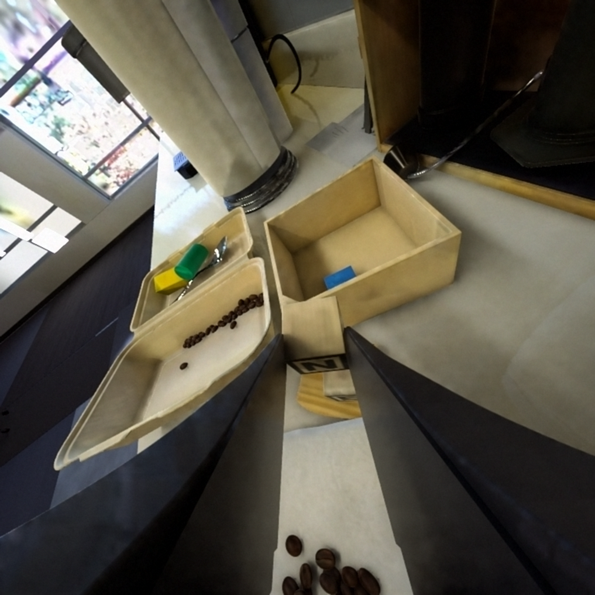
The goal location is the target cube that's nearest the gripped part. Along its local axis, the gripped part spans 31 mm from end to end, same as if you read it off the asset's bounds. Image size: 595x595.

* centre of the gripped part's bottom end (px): (322, 346)

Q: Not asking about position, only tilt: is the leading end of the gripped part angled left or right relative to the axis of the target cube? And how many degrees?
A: left, 11°

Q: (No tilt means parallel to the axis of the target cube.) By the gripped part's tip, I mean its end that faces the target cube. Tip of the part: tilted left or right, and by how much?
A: Left by 11°
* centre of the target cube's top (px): (342, 372)
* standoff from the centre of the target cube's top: 33.2 mm

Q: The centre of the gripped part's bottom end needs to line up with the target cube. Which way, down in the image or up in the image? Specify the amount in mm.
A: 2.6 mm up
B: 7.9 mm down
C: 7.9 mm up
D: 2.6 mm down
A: B

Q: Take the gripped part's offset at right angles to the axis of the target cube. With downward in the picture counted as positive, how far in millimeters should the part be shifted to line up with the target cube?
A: +7.9 mm

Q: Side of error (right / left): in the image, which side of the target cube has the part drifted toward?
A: Left

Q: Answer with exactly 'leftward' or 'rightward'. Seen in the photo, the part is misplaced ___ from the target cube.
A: leftward

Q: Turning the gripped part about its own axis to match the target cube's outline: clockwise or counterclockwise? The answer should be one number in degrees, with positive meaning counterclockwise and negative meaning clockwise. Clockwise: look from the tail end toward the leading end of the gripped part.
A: -3

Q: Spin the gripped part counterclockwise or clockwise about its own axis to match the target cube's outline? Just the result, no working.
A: clockwise
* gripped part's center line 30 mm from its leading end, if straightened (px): (300, 328)
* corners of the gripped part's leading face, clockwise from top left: (297, 327), (343, 320), (351, 369), (300, 375)
